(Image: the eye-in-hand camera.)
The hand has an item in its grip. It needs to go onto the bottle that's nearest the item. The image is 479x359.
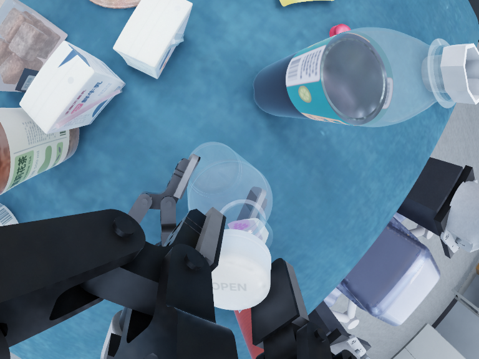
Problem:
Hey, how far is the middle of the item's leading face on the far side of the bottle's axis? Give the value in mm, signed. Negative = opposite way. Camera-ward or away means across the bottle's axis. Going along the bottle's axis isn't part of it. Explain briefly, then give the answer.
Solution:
Leading end at (233, 259), bottle at (241, 224)
Gap along the axis ≈ 35.4 mm
Pushed straight on, it lands at (221, 224)
Its miss has a component of 7.7 px toward the camera
Scale that way ≈ 1.52 px/mm
Offset = 7.7 / 1.52 = 5.1 mm
Answer: -5.1

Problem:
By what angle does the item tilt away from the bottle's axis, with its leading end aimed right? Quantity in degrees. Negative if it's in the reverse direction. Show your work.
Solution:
Leading end at (233, 259)
10 mm back along its center line: (230, 274)
If it were straight, that would be at (238, 273)
The difference has a component of 7.8 px left
At about 2.42 px/mm, that's 7.8 / 2.42 = 3.2 mm
Its back end leans asin(3.2 / 10) = 19° that way, so its leading end points right
Answer: 19

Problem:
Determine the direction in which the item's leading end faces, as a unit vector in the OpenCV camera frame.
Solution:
[0.10, -0.36, 0.93]

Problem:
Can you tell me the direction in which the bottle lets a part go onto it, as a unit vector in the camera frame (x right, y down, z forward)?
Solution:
[-0.22, -0.27, 0.94]
